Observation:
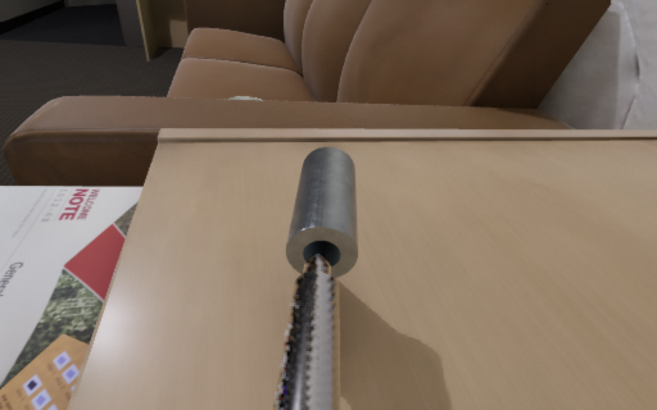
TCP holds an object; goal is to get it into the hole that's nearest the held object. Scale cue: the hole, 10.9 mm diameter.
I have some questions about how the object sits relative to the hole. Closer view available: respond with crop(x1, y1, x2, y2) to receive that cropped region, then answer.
crop(180, 110, 480, 410)
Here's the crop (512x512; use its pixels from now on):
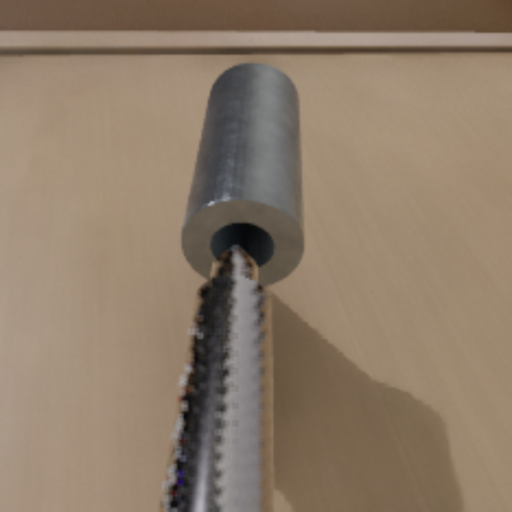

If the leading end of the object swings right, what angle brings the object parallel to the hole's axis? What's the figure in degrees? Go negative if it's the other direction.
1

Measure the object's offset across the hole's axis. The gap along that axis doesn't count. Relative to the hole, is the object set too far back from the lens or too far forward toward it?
Too far forward toward the lens, 14 mm.

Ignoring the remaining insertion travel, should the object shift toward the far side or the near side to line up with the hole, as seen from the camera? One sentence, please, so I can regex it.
It should shift toward the far side.

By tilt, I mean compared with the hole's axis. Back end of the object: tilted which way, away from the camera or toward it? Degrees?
Toward the camera, 9°

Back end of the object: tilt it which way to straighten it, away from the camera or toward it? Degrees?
Away from the camera, 9°

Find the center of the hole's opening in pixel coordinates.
(242, 246)

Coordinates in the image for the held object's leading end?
(236, 248)

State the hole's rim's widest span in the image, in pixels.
65 px

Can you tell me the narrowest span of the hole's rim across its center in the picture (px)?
47 px

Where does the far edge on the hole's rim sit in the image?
(240, 269)

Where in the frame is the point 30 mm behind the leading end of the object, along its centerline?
(222, 437)

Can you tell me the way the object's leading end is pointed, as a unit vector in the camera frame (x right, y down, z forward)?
[0.02, -0.45, 0.89]

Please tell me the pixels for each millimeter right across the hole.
5.9

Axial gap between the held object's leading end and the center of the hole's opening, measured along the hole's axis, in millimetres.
15 mm

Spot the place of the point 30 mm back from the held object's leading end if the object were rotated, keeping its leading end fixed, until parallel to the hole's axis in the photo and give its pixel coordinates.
(216, 467)

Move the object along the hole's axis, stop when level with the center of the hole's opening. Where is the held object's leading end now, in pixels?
(242, 182)
